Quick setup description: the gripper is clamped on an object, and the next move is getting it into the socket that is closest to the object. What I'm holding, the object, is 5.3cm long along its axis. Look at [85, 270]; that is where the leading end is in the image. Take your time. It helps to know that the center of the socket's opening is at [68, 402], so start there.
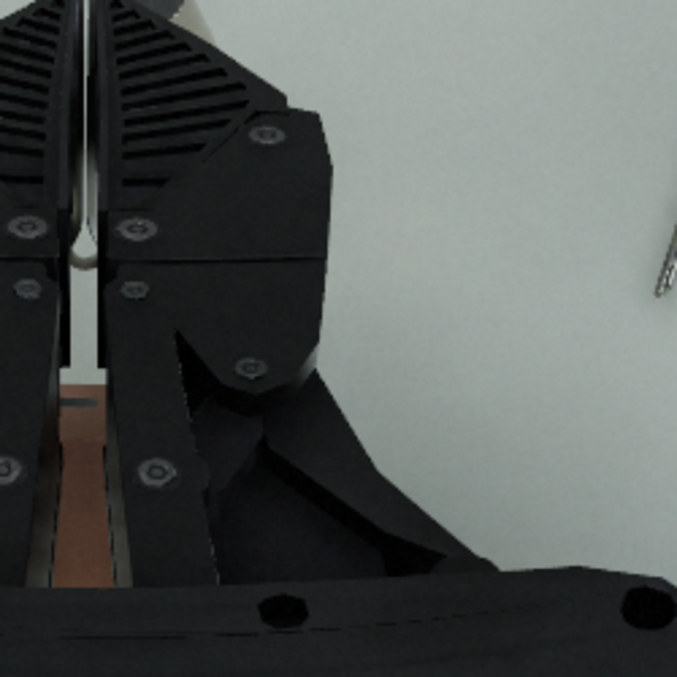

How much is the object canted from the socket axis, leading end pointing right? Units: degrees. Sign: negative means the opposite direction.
0.3
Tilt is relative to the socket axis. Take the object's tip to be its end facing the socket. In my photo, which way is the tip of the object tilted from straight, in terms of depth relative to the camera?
Away from the camera
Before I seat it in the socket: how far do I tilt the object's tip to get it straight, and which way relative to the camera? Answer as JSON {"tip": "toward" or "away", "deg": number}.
{"tip": "toward", "deg": 3.5}
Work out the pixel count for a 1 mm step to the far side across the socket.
1.7
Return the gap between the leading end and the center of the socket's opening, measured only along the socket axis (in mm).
25 mm
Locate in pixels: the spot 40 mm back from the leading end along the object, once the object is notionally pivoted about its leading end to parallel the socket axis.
[87, 42]
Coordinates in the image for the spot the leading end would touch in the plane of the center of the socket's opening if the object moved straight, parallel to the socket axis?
[84, 403]
